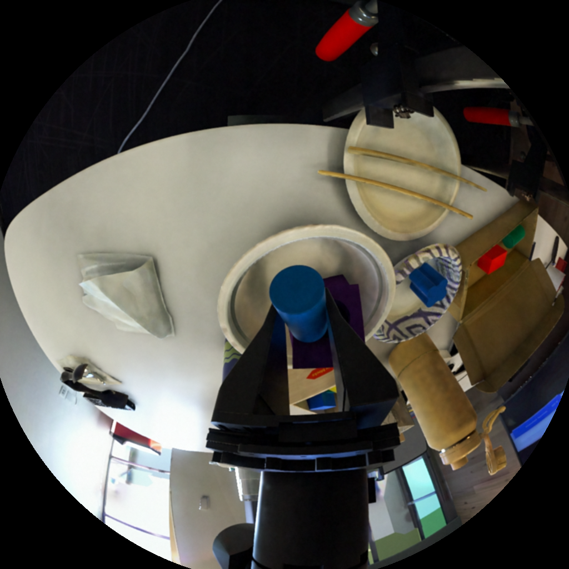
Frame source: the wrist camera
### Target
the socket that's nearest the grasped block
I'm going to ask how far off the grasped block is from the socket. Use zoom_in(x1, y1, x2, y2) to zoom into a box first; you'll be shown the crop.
zoom_in(200, 250, 350, 400)
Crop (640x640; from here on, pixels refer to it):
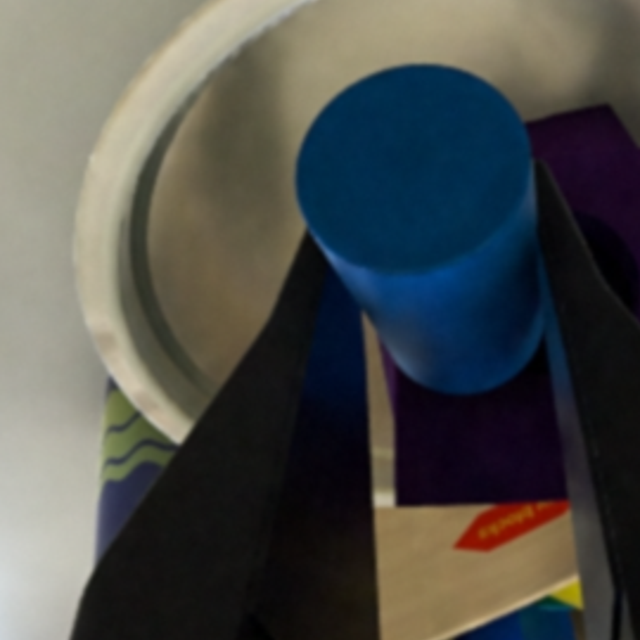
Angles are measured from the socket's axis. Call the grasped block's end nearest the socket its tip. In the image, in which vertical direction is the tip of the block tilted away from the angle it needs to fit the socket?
Down
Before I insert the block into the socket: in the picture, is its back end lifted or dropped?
Lifted
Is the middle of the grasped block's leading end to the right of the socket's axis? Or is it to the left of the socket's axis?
left
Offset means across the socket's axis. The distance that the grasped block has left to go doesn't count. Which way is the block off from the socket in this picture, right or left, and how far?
Left, 17 mm
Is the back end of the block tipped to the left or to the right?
left
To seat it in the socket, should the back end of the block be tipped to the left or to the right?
right
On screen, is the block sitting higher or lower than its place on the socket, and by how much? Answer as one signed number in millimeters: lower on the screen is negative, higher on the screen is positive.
-5 mm
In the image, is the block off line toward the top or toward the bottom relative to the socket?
Toward the bottom
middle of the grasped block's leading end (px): [463, 316]
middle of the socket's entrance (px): [555, 290]
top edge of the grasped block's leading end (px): [461, 242]
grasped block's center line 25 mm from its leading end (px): [446, 265]
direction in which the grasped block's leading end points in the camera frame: [0.21, 0.49, 0.84]
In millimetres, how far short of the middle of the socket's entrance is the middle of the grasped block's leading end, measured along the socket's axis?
Unclear when looking along the axis: about 0 to 7 mm. A look from the side would settle it.
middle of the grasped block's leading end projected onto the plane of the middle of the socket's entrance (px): [465, 320]
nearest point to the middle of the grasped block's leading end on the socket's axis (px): [556, 285]
